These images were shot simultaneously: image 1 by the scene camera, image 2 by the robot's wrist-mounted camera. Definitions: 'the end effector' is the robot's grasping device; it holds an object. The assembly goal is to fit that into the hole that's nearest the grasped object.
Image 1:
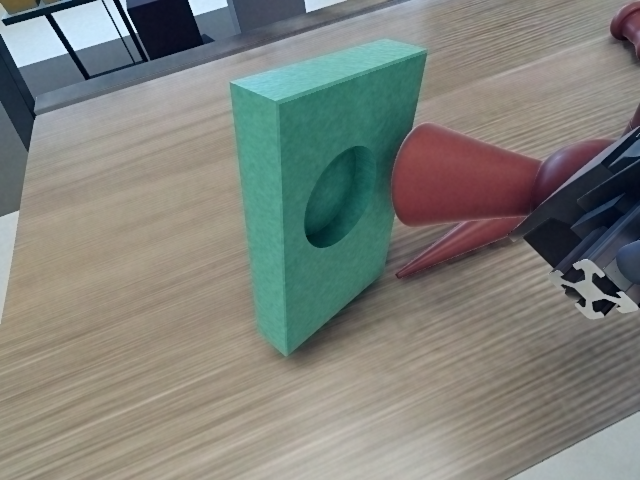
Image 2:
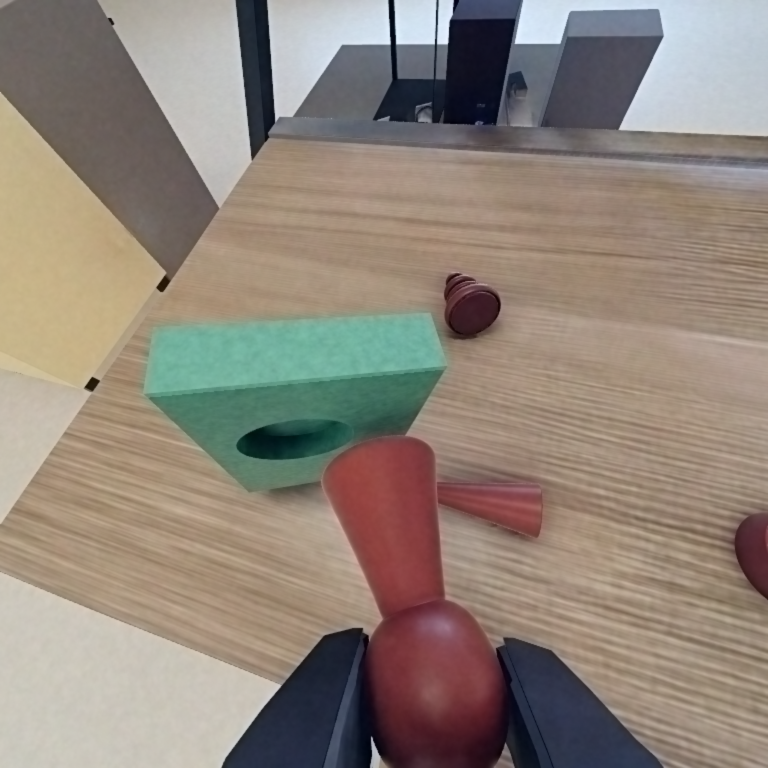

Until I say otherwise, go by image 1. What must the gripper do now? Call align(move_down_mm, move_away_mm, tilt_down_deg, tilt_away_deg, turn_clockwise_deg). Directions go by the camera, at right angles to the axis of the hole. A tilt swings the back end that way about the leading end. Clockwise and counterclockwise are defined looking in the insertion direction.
align(19.5, -17.7, 13, 9, 0)
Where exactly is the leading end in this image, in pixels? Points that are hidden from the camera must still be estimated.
(417, 175)
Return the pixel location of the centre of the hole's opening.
(342, 199)
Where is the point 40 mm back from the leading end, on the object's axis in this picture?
(532, 192)
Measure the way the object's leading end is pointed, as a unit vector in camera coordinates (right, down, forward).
[-0.73, -0.23, 0.65]
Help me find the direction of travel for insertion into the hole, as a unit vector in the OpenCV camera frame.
[-0.73, -0.46, 0.50]
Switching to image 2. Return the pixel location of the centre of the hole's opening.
(298, 441)
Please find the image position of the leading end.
(378, 466)
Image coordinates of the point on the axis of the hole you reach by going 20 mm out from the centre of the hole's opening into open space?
(302, 500)
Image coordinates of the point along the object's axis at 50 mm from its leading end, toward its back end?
(426, 650)
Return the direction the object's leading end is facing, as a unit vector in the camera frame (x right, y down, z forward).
[-0.24, -0.71, 0.66]
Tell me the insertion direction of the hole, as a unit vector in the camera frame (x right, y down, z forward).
[-0.19, -0.87, 0.45]
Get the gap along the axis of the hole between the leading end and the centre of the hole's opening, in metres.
0.014 m
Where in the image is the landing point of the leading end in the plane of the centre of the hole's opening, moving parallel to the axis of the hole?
(371, 427)
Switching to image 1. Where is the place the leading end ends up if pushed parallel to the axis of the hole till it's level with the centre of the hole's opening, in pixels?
(386, 161)
